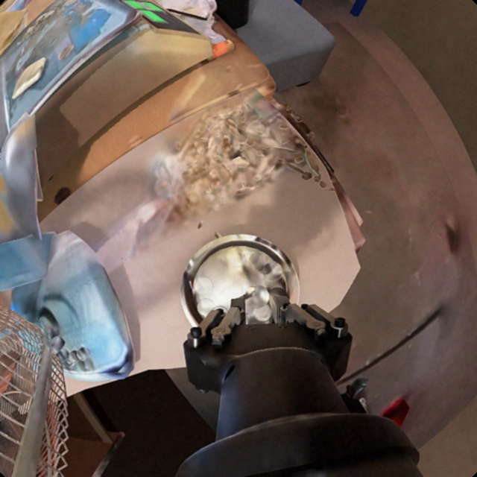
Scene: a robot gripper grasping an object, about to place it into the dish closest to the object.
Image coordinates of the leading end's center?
(256, 296)
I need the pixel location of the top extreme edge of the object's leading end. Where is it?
(256, 284)
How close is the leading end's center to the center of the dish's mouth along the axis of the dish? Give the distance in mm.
Hard to tell when looking along the axis: probably 45 to 74 mm. A look from the side would help.
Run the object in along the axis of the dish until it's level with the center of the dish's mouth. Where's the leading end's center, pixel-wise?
(253, 286)
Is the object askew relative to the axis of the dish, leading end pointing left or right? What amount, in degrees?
Can't tell exactly from this view: somewhere between 19° left and 27° right. I'd look again from closer, or from another side.
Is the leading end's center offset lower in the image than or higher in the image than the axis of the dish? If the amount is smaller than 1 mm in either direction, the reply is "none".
Higher
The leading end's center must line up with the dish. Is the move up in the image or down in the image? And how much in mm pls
Down, 11 mm
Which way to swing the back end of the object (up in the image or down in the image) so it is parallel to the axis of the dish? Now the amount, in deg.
Can't tell exactly from this view: probably between 33° up and 13° down. I'd look again from closer, or from another side.
